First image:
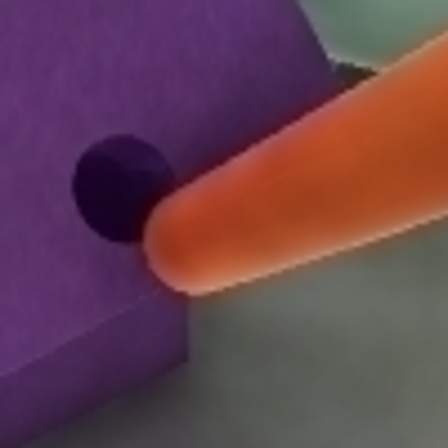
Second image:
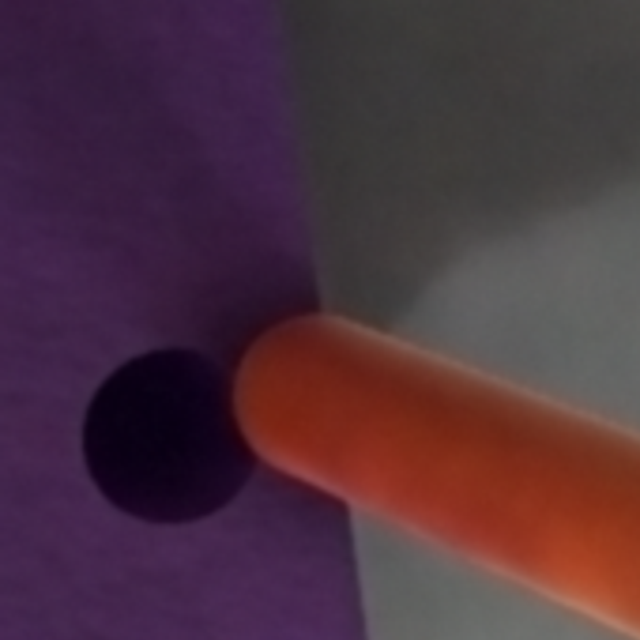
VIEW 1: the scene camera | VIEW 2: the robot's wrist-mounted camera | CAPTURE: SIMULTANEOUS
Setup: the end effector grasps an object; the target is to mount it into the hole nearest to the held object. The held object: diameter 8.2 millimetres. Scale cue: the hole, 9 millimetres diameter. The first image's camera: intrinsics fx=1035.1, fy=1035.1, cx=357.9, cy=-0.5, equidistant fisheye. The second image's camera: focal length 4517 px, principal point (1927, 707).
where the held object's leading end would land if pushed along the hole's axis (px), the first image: (177, 248)
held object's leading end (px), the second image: (312, 393)

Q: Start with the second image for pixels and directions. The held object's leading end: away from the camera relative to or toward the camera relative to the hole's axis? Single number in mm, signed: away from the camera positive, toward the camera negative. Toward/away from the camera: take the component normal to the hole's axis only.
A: 4.4
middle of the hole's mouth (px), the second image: (173, 436)
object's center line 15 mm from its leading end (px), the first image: (273, 207)
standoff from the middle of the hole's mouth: 3.2 mm
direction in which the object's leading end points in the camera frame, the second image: [-0.63, -0.21, 0.75]

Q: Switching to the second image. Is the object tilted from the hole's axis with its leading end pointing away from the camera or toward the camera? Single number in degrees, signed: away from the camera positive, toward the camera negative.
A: 1

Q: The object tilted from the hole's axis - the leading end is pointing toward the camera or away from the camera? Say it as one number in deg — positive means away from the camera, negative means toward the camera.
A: 1
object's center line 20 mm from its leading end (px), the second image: (465, 459)
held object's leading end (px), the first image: (191, 243)
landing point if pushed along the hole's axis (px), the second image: (288, 384)

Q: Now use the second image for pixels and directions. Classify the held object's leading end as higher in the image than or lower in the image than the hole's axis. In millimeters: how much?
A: 4.6 mm higher

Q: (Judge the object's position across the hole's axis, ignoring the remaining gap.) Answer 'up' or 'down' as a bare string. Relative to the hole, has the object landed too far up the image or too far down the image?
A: up
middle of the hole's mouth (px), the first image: (126, 189)
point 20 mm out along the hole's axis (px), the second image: (329, 502)
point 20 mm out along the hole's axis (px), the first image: (225, 133)

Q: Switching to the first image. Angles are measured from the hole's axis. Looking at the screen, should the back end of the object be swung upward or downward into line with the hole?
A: downward

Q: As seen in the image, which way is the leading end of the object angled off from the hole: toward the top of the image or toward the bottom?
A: bottom
